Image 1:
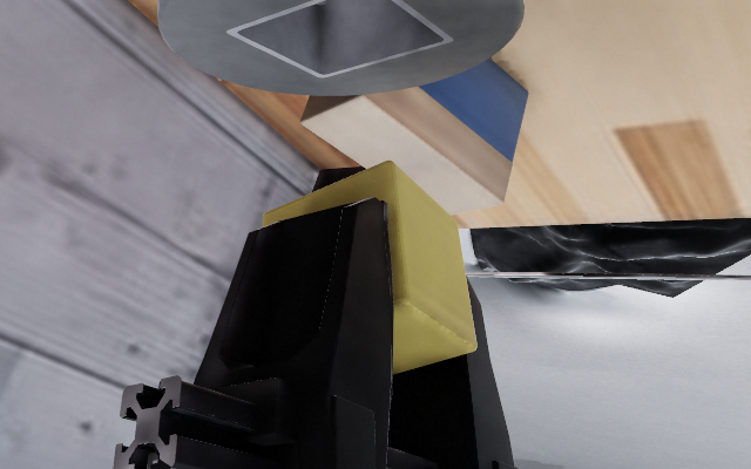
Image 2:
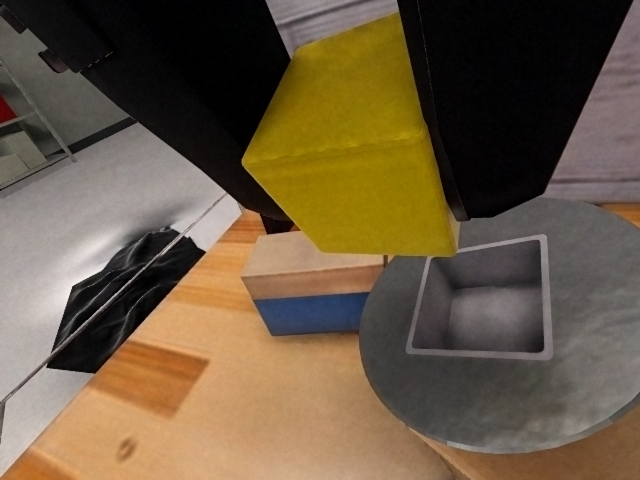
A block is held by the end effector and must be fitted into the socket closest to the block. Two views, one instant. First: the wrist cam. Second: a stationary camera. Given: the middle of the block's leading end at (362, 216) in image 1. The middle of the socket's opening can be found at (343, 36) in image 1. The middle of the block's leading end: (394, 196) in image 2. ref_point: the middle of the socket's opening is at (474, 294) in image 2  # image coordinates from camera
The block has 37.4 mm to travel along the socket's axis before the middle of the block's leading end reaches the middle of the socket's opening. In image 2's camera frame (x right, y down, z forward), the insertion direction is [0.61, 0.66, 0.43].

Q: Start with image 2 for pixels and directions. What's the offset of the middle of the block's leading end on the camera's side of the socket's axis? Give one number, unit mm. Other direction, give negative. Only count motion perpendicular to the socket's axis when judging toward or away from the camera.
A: 0.2

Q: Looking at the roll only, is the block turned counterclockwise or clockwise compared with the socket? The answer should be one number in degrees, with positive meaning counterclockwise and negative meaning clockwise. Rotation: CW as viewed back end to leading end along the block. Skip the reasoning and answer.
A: -1.6

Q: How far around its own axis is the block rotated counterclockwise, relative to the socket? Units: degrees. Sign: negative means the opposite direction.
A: -1.6

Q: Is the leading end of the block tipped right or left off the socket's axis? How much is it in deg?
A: left, 7.6°

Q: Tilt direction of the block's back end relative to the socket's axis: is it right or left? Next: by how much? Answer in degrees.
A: right, 7.6°

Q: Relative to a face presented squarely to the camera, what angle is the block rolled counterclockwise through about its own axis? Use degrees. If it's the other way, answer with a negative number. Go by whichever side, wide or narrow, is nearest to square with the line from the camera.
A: -27.9

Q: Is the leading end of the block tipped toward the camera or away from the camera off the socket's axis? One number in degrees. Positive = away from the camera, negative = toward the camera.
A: 20.5

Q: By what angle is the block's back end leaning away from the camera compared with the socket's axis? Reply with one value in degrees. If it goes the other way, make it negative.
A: -20.5
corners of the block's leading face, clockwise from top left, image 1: (260, 211), (390, 155), (458, 219), (339, 264)
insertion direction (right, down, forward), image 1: [-0.05, -0.99, 0.15]
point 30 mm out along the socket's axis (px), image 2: (419, 214)
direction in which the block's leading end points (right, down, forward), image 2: [0.44, 0.51, 0.74]
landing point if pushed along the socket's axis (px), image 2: (467, 298)
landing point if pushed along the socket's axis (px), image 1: (353, 37)
